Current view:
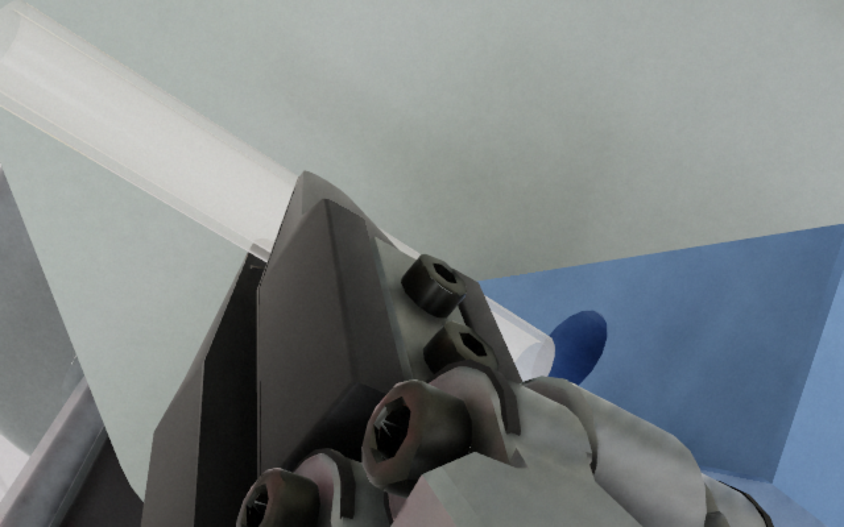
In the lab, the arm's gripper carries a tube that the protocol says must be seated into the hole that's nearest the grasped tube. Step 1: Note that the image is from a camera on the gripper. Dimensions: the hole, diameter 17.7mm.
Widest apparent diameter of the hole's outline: 103 px
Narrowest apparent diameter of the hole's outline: 55 px
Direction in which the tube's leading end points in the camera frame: [0.81, 0.51, 0.30]
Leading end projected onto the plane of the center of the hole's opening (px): (557, 390)

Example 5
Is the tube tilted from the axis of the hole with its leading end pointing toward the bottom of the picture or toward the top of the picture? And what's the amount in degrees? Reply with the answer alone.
Up, 4°
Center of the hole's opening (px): (567, 353)
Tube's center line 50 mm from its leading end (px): (260, 205)
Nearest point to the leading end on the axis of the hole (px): (538, 331)
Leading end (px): (527, 369)

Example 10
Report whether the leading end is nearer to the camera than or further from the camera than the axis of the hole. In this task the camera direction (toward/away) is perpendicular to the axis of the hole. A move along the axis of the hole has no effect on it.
Nearer
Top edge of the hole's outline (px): (598, 311)

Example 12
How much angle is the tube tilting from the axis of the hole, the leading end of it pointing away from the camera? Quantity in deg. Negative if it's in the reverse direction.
-1
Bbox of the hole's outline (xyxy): [531, 310, 607, 398]
